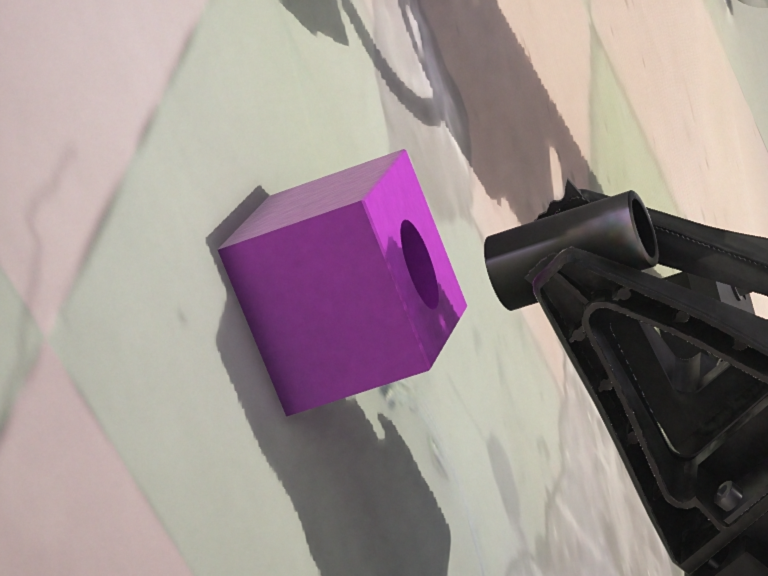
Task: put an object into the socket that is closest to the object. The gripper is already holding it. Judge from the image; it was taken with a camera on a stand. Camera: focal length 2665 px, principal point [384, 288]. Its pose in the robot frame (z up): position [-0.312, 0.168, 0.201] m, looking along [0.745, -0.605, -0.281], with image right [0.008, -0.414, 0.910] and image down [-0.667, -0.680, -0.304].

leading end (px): [499, 273]
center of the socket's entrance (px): [419, 264]
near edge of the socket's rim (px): [407, 268]
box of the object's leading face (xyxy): [483, 236, 514, 311]
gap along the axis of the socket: 17.7 mm
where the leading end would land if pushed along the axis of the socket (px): [428, 297]
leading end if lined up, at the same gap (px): [490, 241]

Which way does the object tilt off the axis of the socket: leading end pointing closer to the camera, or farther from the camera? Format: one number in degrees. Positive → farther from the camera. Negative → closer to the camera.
+3

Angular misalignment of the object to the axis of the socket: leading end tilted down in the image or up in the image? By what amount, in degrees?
up, 1°

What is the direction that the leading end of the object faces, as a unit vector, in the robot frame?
[0.05, -0.02, -1.00]

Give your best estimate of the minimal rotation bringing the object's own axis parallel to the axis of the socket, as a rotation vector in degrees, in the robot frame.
[1, 3, 0]

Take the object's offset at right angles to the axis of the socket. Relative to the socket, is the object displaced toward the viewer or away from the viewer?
Toward the viewer

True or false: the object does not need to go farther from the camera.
False
